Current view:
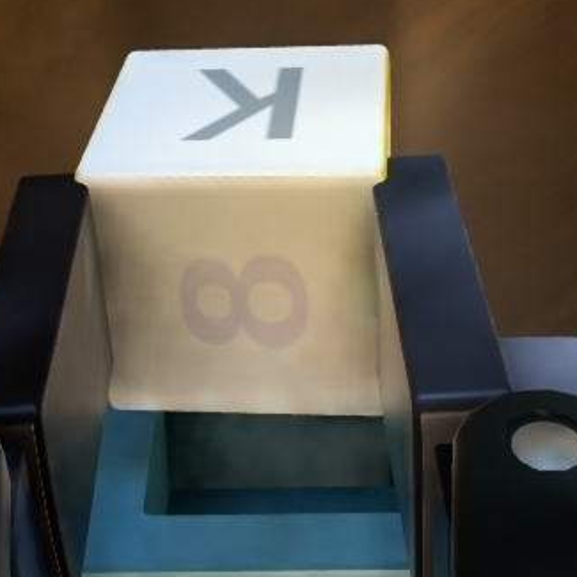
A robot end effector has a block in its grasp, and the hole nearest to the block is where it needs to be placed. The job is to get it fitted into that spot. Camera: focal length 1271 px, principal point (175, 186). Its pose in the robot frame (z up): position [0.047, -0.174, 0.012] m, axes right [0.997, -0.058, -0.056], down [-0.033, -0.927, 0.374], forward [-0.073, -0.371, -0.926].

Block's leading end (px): (259, 334)
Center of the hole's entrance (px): (281, 436)
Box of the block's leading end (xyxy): [108, 263, 392, 421]
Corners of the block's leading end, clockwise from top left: (153, 263), (392, 264), (390, 421), (108, 414)
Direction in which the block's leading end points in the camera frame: [0.09, 0.86, 0.49]
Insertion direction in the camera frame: [0.06, 0.93, 0.37]
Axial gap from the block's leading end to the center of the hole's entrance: 14 mm
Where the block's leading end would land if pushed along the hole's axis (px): (263, 437)

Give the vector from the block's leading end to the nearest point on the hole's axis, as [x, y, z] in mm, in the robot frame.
[2.1, 0.0, -0.1]

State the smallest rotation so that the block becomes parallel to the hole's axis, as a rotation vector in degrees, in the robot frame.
[-8, 0, -2]

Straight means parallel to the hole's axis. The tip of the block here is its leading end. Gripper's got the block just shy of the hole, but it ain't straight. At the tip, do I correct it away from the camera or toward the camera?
Toward

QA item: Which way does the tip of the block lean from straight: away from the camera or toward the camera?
The tip leans 8° away from the camera.

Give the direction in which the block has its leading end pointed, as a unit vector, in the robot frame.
[0.03, -0.99, -0.14]

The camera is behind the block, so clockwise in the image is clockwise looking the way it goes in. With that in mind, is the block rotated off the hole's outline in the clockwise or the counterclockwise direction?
It's rotated off in the clockwise direction.

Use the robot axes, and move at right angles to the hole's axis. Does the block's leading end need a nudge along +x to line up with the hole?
Yes

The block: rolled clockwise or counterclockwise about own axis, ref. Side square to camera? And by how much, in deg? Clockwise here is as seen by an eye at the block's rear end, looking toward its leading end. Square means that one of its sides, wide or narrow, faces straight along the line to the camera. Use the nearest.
8 degrees clockwise

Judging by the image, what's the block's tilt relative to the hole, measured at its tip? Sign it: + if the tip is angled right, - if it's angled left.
2°

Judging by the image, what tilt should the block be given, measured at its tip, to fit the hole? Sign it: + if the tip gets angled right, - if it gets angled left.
-2°

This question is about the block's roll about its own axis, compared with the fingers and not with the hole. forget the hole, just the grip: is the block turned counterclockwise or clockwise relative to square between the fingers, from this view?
clockwise
